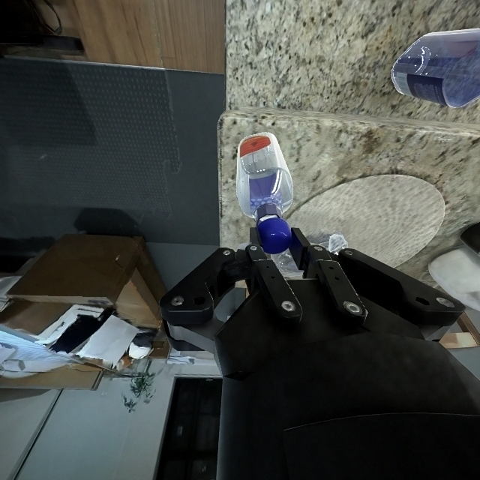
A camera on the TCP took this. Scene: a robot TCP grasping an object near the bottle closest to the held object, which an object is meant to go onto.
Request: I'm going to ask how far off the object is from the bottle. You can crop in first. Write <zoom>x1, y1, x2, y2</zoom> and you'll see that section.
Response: <zoom>220, 190, 320, 290</zoom>
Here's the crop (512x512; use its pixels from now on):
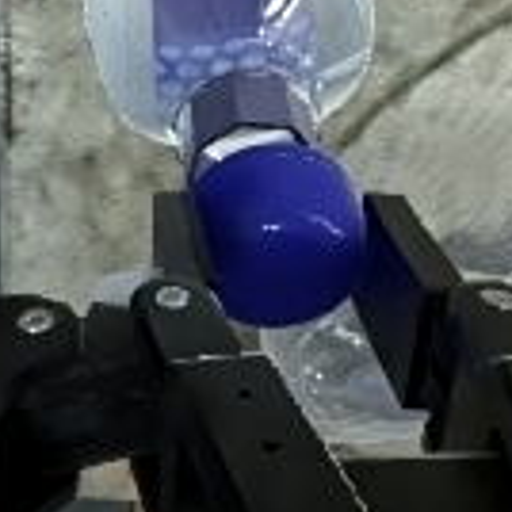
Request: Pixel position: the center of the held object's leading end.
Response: [267, 202]
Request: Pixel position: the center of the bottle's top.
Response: [252, 174]
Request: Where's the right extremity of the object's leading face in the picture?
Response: [351, 187]
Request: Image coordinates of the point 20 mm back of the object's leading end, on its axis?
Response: [282, 281]
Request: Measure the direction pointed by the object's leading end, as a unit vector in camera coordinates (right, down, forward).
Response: [-0.01, -0.72, 0.70]
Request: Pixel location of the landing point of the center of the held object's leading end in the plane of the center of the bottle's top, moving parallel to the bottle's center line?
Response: [262, 173]
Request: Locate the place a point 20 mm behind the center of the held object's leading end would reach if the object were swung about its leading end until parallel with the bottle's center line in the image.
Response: [280, 281]
